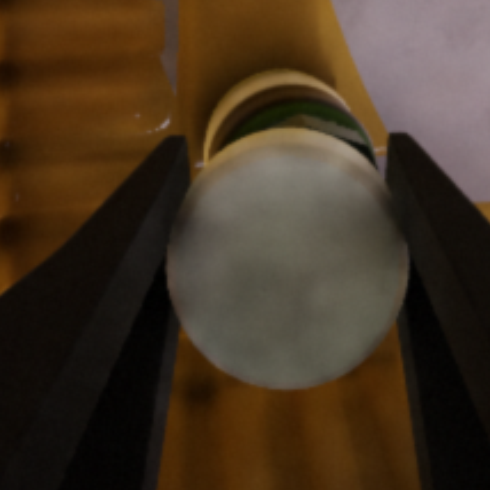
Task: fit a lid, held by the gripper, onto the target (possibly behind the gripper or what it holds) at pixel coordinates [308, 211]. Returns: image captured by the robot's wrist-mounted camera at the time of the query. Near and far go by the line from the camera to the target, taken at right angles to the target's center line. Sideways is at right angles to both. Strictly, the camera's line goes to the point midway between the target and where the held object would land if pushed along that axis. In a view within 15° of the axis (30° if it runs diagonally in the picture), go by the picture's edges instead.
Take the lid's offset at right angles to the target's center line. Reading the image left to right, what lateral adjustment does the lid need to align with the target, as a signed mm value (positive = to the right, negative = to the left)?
+4 mm
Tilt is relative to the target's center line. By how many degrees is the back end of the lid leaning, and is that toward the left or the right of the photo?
8°, toward the left.
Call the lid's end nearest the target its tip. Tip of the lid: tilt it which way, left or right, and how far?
8° to the left
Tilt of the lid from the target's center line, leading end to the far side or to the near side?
Far side
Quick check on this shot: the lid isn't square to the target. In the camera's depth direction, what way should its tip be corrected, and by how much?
Toward the camera, 10°
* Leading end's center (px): (288, 241)
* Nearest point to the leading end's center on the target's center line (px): (320, 236)
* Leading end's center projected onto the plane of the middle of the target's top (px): (279, 215)
